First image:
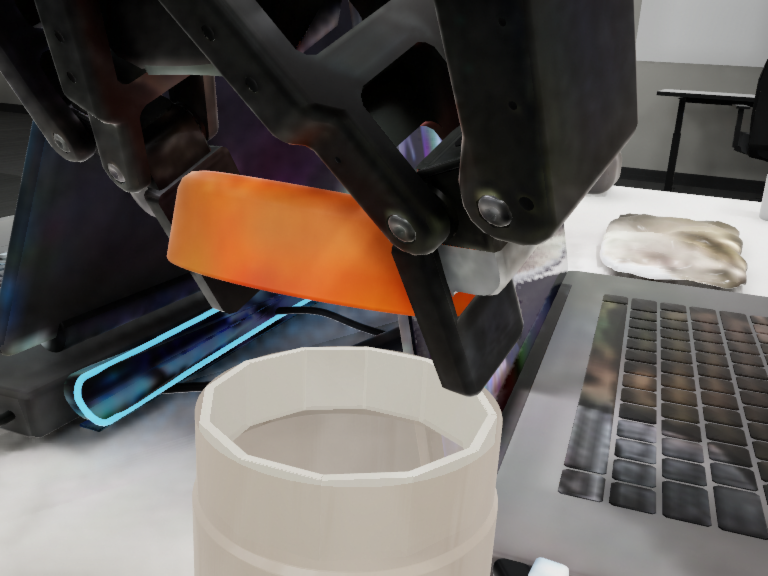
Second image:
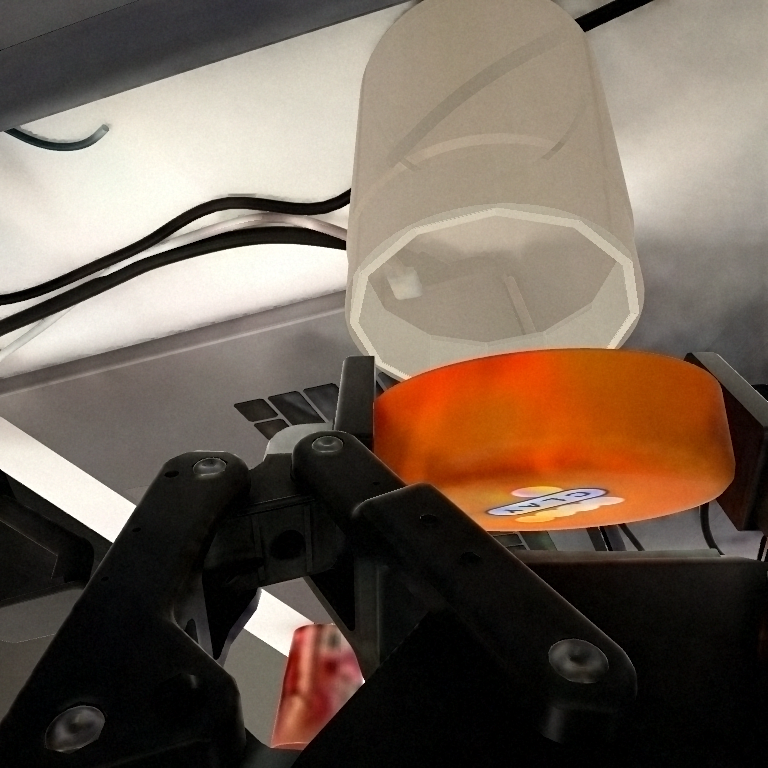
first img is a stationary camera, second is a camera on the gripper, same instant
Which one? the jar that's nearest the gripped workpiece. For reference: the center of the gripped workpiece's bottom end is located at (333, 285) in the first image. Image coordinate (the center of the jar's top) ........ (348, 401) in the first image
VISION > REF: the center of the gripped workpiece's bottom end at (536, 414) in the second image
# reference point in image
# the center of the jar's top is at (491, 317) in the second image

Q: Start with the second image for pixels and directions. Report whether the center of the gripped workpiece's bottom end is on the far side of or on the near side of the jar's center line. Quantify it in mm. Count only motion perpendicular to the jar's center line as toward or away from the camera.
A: Far side, 4.3 mm
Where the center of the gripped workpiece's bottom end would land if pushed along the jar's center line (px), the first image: (329, 385)

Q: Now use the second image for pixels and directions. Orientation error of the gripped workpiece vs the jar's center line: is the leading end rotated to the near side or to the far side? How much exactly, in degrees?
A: Near side, 15 degrees

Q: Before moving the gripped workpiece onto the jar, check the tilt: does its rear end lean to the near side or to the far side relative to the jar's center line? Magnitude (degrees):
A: Far side, 15 degrees

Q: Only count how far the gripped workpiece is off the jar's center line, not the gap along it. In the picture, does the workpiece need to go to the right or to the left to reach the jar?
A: It needs to go to the left.

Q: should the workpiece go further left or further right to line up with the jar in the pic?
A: further left
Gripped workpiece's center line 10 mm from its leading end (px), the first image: (341, 241)
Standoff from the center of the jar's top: 24.1 mm
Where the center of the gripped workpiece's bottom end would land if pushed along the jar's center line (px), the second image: (527, 326)
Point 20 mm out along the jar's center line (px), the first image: (352, 315)
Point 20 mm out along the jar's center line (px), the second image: (495, 390)

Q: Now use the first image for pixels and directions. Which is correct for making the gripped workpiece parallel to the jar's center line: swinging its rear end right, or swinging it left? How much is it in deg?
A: Left, 8 degrees

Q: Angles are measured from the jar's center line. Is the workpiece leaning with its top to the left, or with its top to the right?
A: Top to the right
